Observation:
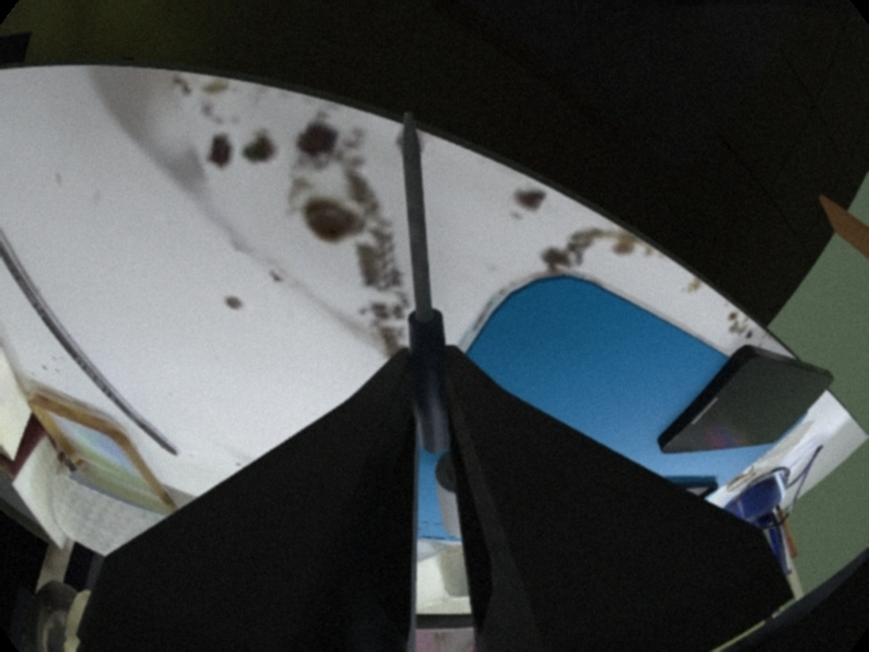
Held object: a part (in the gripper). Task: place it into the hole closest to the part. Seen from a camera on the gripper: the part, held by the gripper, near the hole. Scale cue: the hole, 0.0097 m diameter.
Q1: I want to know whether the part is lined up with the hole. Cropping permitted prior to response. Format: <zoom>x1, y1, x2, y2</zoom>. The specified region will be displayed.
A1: <zoom>370, 350, 510, 490</zoom>
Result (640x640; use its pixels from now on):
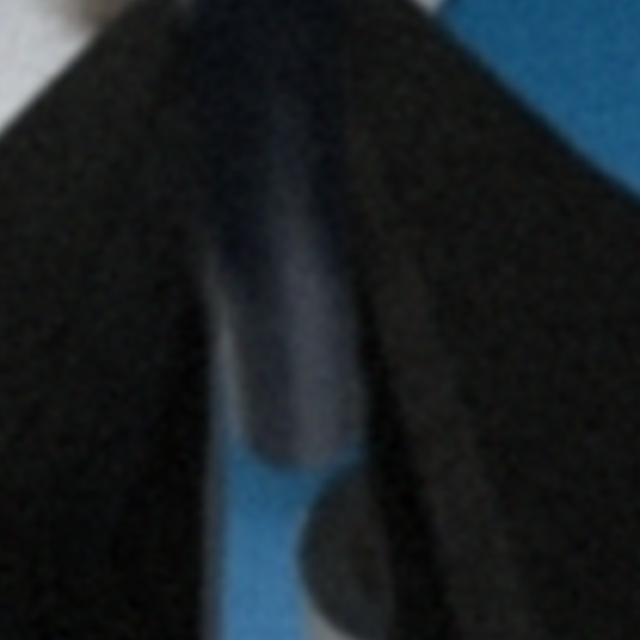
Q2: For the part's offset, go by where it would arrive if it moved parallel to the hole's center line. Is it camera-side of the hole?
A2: No.
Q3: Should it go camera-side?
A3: Yes.
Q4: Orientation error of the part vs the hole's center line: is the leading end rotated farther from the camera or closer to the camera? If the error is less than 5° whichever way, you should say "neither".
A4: neither
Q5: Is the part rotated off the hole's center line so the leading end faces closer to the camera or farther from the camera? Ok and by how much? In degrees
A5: Closer, 1°
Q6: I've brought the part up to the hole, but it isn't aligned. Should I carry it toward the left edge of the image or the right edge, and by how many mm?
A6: The right edge, 7.2 mm
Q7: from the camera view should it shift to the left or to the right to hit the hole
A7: to the right
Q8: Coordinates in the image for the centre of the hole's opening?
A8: [418, 547]
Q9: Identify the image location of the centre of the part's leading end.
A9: [300, 426]
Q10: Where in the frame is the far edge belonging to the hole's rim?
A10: [412, 486]
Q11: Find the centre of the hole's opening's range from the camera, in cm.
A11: 11.6 cm
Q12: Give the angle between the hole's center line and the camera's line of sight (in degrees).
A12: 27°
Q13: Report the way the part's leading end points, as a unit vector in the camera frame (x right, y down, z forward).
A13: [0.05, 0.78, 0.62]
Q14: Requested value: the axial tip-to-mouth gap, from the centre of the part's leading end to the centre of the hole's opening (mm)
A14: 11.0 mm
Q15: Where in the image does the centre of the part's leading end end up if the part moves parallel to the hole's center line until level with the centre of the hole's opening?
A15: [310, 507]
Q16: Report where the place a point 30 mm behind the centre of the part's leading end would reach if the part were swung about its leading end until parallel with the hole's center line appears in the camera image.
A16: [261, 117]
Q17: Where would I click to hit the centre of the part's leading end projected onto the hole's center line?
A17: [416, 469]
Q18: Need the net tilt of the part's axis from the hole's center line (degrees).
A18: 2°
